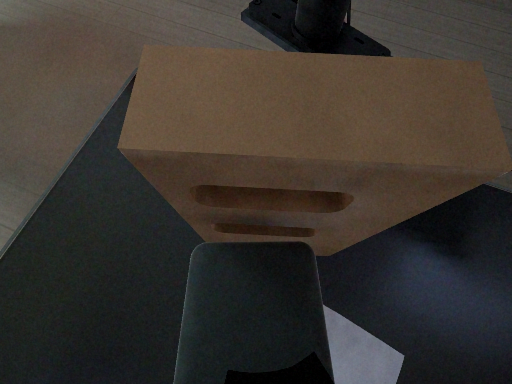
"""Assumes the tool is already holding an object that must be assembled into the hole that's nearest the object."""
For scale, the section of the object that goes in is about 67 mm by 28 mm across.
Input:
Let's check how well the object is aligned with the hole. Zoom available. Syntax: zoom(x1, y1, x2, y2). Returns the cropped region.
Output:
zoom(110, 84, 410, 384)
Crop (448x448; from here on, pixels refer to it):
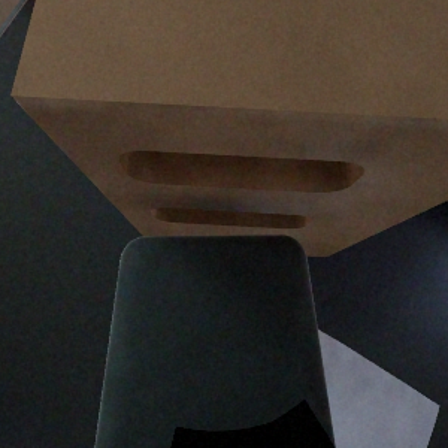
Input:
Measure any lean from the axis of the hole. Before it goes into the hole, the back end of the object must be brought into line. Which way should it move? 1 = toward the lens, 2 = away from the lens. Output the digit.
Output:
2
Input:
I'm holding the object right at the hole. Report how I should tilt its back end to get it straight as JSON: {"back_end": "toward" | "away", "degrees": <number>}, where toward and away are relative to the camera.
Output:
{"back_end": "away", "degrees": 16}
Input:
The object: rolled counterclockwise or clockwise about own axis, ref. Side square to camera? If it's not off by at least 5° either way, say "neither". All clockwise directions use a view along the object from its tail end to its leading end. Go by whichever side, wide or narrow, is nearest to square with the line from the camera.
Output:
neither
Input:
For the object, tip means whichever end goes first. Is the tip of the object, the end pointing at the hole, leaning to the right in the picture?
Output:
No
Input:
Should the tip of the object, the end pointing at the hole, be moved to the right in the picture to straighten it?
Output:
Yes
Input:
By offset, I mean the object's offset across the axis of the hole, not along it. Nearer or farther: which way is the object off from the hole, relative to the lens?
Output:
Nearer
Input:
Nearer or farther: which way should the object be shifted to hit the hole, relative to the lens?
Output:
Farther
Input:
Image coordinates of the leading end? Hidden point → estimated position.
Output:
[213, 243]
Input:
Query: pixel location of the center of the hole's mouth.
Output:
[230, 219]
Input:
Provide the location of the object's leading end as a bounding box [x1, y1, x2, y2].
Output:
[133, 231, 294, 254]
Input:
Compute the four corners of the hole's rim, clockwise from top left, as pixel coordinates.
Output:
[147, 206], [317, 216], [302, 229], [157, 221]
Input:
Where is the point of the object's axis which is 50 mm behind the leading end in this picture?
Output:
[214, 392]
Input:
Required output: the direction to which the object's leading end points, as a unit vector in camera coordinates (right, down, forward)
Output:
[-0.01, -0.80, 0.59]
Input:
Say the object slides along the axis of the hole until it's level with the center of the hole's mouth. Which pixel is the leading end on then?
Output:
[215, 208]
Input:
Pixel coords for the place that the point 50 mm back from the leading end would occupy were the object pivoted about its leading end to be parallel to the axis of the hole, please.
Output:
[205, 391]
